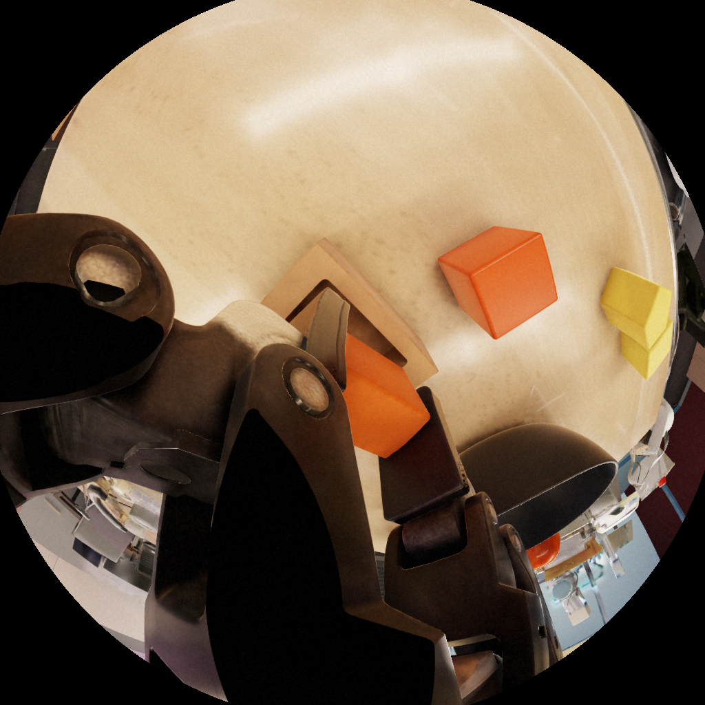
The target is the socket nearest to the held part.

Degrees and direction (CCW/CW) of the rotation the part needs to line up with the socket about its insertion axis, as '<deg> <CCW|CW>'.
10.5 CW
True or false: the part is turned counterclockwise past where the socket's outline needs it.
True
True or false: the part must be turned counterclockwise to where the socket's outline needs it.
False
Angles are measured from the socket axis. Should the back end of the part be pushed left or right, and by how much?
Left, 6.6°
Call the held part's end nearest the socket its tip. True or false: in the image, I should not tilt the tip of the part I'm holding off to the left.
True
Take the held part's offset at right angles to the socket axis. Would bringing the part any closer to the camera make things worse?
No
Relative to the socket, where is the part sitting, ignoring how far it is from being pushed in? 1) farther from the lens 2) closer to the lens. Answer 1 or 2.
1
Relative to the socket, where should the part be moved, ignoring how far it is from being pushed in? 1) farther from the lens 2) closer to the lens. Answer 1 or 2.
2
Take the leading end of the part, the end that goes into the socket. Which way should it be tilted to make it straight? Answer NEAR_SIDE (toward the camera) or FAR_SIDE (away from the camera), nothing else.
NEAR_SIDE
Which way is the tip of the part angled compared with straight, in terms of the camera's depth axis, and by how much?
Away from the camera, 6.0°
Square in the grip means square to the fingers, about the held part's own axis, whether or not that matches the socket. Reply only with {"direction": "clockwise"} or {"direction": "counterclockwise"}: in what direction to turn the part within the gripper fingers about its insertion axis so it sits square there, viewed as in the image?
{"direction": "clockwise"}
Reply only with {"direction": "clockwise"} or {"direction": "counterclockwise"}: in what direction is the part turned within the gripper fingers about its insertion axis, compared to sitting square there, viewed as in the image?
{"direction": "counterclockwise"}
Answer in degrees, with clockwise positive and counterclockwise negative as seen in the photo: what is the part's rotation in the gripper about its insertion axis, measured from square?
-10.9°
